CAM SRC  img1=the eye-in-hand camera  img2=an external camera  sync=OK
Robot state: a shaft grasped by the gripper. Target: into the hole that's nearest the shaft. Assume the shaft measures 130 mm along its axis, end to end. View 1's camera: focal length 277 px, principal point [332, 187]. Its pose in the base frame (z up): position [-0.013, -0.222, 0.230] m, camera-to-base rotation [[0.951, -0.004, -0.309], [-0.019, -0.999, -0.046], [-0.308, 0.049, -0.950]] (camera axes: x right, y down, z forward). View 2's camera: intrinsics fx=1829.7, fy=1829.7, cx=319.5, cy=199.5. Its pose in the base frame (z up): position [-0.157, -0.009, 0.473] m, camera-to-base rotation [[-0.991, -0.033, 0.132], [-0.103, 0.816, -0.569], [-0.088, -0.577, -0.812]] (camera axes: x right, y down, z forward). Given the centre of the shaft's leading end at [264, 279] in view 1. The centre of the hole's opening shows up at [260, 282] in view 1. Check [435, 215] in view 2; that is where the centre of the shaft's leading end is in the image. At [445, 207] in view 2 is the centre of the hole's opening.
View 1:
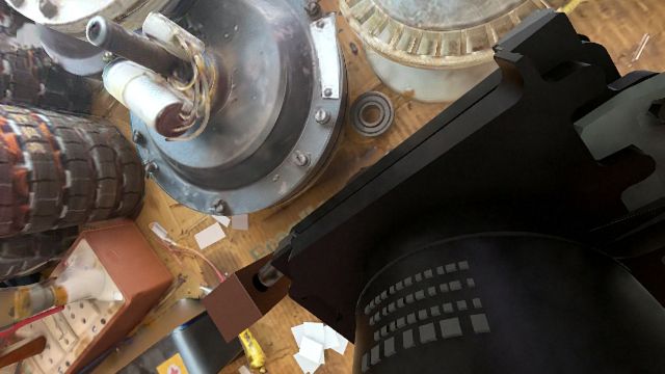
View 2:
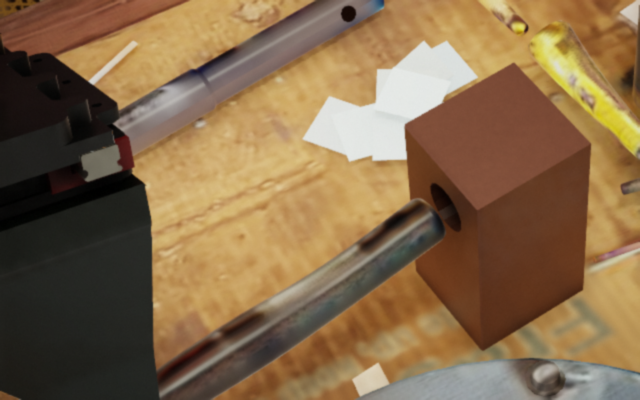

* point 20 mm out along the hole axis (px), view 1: [279, 267]
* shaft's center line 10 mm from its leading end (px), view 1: [272, 271]
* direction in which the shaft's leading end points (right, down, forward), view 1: [-0.69, 0.67, 0.26]
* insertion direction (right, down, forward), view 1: [-0.73, 0.62, 0.27]
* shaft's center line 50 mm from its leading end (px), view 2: [289, 312]
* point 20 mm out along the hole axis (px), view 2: [385, 242]
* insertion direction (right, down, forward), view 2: [0.84, -0.48, 0.25]
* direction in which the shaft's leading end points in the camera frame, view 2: [0.80, -0.52, 0.29]
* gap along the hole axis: 3.7 mm
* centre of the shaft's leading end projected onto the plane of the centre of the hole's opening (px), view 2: [445, 208]
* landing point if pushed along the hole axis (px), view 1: [260, 282]
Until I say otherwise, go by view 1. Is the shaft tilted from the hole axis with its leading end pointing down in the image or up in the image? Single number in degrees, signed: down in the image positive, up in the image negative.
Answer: 4
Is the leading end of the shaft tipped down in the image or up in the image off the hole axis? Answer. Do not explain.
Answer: down
